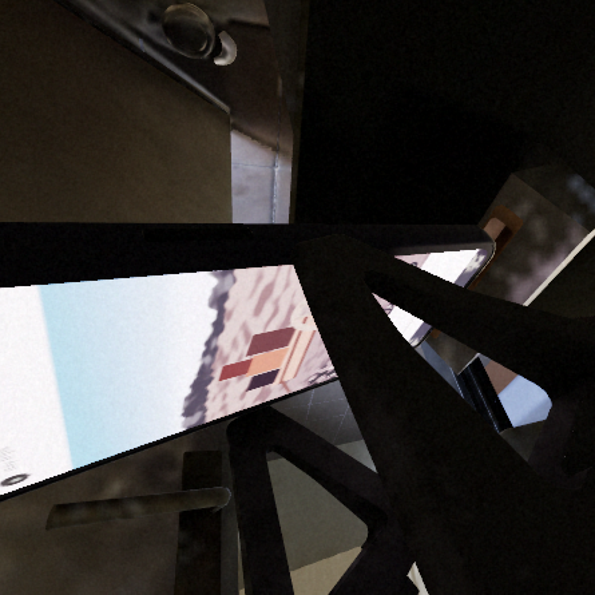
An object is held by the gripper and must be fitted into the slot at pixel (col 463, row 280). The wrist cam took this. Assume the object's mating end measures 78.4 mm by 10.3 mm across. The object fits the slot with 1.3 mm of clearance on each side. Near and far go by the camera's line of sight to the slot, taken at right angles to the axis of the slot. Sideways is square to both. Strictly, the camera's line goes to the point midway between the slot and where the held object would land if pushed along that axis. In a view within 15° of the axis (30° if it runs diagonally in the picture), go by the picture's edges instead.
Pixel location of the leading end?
(449, 296)

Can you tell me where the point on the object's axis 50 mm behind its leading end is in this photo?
(362, 315)

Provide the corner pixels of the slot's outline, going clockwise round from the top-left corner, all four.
(493, 214), (514, 232), (439, 331), (424, 316)

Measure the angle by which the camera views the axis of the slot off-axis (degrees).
38 deg

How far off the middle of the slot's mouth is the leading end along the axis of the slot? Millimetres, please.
31 mm

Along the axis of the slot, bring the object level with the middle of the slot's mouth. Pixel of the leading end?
(482, 275)

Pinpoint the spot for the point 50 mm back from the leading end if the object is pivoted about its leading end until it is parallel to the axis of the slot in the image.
(371, 344)

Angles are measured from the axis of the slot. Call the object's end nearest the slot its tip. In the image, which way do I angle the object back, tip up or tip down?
Tip up

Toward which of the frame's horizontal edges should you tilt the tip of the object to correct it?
Toward the top edge

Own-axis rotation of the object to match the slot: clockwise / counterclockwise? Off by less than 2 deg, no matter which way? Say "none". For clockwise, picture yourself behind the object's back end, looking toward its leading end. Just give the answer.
none

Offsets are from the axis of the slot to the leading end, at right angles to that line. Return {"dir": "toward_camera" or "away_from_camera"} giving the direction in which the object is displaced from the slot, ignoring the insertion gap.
{"dir": "toward_camera"}
